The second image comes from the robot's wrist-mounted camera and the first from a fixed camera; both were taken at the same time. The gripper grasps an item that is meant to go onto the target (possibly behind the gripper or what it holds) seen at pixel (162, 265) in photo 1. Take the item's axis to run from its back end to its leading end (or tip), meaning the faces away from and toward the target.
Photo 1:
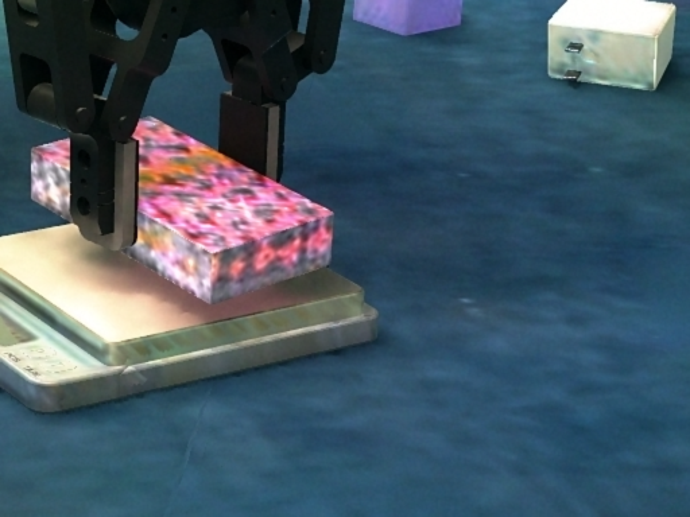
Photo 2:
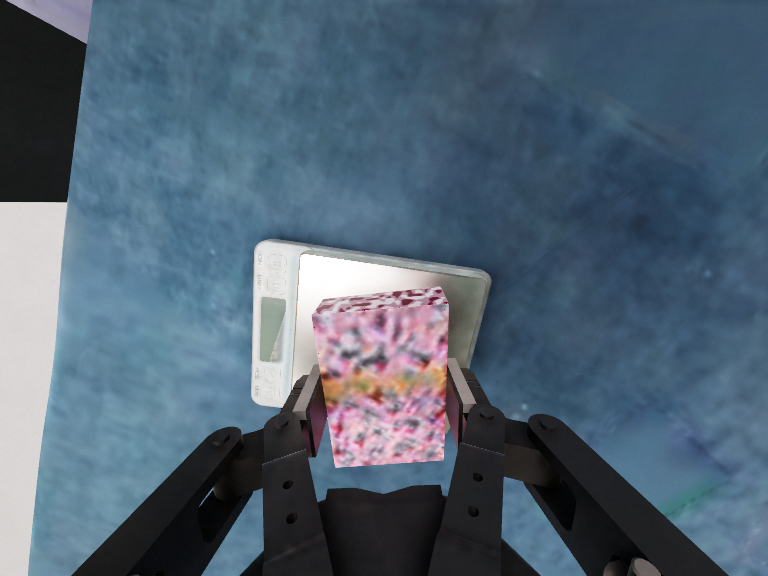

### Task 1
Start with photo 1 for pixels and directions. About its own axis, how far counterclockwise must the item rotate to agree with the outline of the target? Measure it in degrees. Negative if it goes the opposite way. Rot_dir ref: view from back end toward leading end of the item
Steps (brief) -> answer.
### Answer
Across its leading end, its midline runs from (84, 180) to (273, 285)
Matched to the target, that would run from (107, 176) to (250, 291)
So it's rolled about 12° counterclockwise
So: -12
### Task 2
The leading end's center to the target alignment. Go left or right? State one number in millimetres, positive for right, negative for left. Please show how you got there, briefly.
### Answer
Leading end at (176, 231), target at (162, 265)
Gap along the axis ≈ 13.1 mm
Pushed straight on, it lands at (175, 267)
Its miss has a component of 13.1 px right
Scale that way ≈ 2.97 px/mm
Offset = 13.1 / 2.97 = 4.4 mm
So: -4.4
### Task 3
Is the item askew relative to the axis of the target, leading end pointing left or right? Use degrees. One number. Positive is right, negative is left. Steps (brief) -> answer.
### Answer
Leading end at (176, 231)
10 mm back along its center line: (179, 204)
If it were straight, that would be at (177, 203)
The difference has a component of 2.5 px right
At about 3.0 px/mm, that's 2.5 / 3.0 = 0.8 mm
Its back end leans asin(0.8 / 10) = 5° that way, so its leading end points left
So: -5
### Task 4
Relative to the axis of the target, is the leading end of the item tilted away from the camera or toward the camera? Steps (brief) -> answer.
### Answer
If it were straight, the item would be seen about 69° from end-on
It's seen about 65° from end-on
Its back end leans 69 - 65 = 4° toward the camera, so its leading end points away from the camera
So: Away
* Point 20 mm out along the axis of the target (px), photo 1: (163, 210)
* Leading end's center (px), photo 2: (385, 371)
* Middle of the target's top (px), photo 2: (381, 352)
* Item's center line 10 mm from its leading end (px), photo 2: (385, 384)
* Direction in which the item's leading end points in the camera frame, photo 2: [-0.01, -0.38, 0.92]
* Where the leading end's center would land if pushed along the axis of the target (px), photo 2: (385, 358)
